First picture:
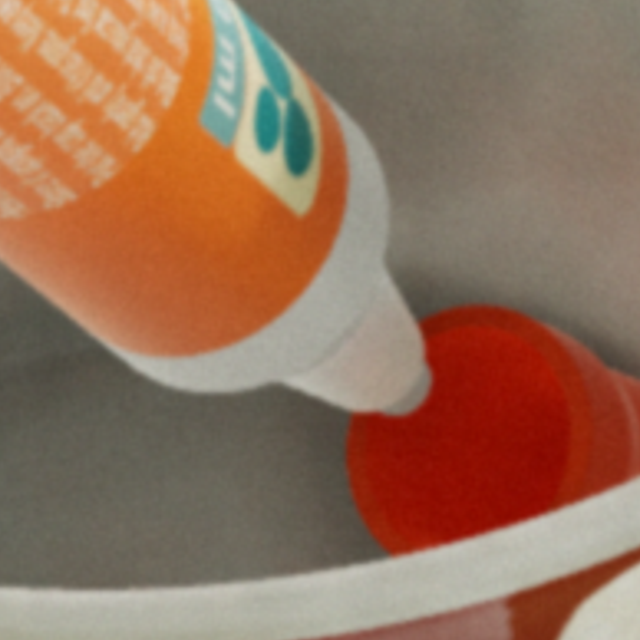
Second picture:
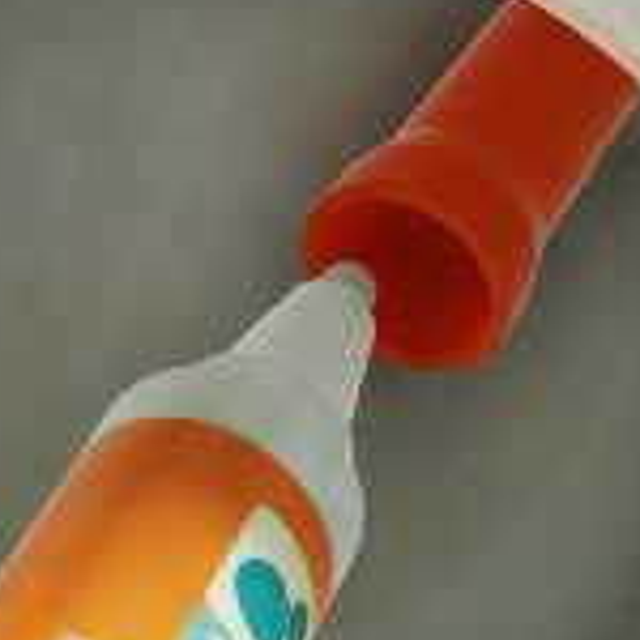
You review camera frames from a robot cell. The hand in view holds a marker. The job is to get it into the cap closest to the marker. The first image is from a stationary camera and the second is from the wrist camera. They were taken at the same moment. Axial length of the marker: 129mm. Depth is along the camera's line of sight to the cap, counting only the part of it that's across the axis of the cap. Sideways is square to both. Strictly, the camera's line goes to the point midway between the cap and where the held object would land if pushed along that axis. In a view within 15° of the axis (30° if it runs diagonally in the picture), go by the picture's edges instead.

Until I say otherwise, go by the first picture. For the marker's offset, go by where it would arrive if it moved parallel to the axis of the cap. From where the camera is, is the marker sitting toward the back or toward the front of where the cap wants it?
back

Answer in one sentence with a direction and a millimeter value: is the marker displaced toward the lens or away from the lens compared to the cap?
It is displaced 2.2 mm away from the lens.

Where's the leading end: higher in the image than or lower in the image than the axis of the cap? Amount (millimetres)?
Higher, 1.9 mm

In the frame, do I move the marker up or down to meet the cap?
down

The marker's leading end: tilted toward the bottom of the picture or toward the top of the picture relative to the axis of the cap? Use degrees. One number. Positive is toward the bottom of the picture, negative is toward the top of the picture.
+11

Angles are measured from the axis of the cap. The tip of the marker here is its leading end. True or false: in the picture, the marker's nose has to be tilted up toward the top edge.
True

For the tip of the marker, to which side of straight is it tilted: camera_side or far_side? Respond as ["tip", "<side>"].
["tip", "far_side"]

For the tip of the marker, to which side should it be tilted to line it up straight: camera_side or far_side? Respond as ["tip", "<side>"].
["tip", "camera_side"]

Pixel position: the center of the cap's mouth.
(466, 442)

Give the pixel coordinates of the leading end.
(404, 388)

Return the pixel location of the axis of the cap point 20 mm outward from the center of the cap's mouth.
(277, 389)

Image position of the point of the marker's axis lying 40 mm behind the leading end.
(114, 129)

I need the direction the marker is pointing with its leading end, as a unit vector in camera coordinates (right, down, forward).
[0.42, 0.30, 0.86]

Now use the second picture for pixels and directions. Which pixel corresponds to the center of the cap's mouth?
(403, 279)

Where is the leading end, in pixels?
(353, 281)

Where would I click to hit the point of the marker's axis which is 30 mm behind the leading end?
(198, 539)

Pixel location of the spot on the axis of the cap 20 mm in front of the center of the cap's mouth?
(264, 469)

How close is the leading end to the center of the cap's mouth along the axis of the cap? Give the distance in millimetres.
4.2 mm

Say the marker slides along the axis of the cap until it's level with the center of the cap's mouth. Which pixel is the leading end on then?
(381, 244)

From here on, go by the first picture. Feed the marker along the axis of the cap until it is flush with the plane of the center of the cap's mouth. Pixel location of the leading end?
(442, 399)
